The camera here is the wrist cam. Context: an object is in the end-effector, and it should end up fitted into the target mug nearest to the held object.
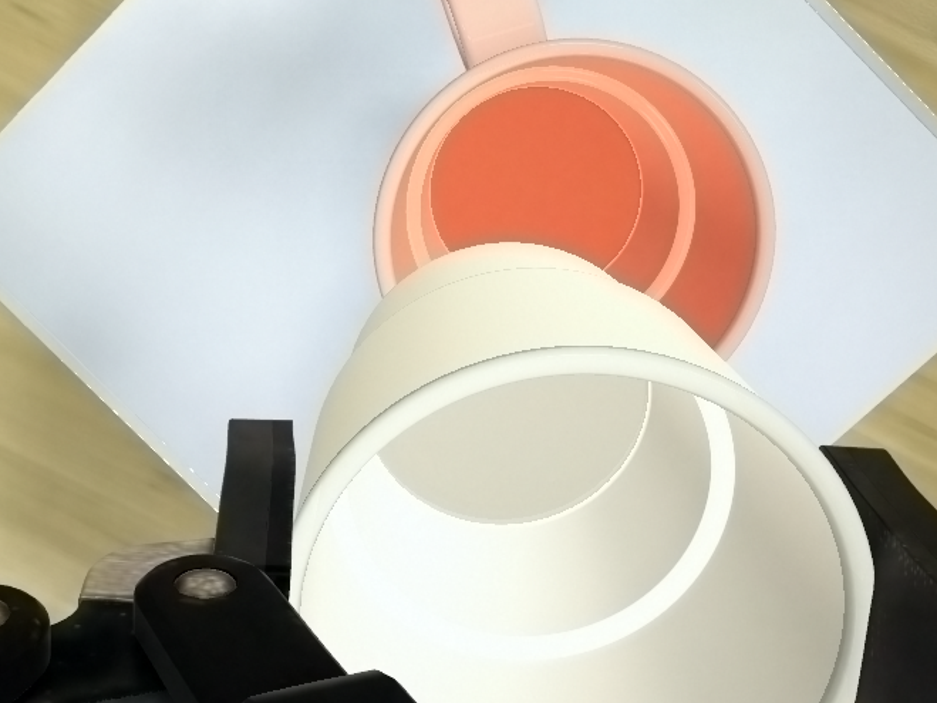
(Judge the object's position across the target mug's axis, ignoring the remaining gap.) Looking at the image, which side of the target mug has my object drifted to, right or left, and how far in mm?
Left, 11.3 mm
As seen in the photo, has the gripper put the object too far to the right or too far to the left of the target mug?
It has put it too far to the left.
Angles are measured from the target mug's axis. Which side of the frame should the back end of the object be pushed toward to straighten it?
Left
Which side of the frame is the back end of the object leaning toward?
Right
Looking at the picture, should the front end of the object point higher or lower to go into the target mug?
lower
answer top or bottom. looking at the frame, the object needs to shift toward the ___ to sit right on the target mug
top
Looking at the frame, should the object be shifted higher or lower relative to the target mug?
Higher
